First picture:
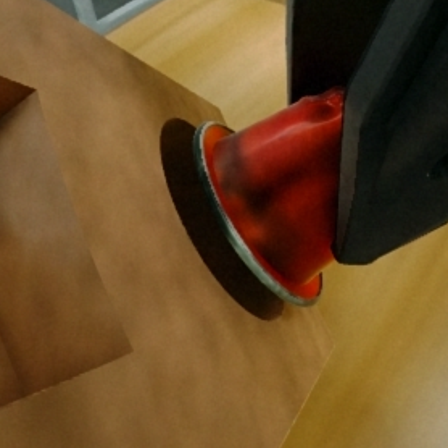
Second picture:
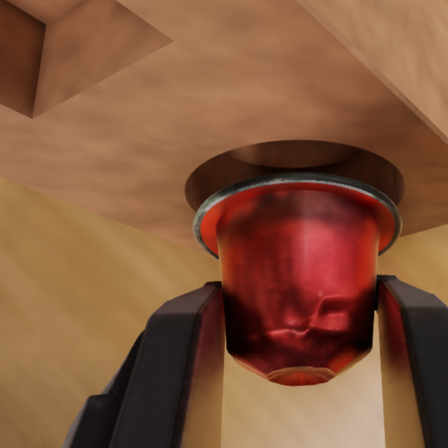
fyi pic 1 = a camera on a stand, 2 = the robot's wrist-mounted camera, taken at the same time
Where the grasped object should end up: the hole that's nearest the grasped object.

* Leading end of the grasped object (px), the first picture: (258, 214)
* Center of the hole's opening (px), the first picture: (227, 216)
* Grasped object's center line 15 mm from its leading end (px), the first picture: (330, 169)
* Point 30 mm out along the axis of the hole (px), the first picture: (381, 133)
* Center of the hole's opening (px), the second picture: (296, 196)
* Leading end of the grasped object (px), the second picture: (298, 227)
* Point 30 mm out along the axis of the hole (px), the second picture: (301, 363)
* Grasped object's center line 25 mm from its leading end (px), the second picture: (301, 361)
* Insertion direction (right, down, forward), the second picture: [-0.05, -0.92, 0.38]
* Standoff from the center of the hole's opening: 4.6 mm
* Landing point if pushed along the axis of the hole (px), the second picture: (297, 204)
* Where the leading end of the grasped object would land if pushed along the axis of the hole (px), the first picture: (237, 225)
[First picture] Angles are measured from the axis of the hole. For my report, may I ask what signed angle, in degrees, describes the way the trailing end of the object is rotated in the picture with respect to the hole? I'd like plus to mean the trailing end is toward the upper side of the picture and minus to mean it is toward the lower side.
+4°
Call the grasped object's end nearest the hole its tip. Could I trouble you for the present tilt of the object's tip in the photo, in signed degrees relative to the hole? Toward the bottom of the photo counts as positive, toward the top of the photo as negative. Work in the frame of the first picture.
+4°
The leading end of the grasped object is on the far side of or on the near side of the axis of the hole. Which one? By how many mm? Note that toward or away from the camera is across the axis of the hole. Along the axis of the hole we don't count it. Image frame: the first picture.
Far side, 2.5 mm
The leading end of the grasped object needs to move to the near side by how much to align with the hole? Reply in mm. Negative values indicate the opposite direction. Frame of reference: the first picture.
+2.5
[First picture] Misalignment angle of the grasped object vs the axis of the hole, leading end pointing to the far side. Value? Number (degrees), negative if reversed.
+4
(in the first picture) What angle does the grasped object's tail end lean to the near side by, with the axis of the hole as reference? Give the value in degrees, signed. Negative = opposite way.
+4
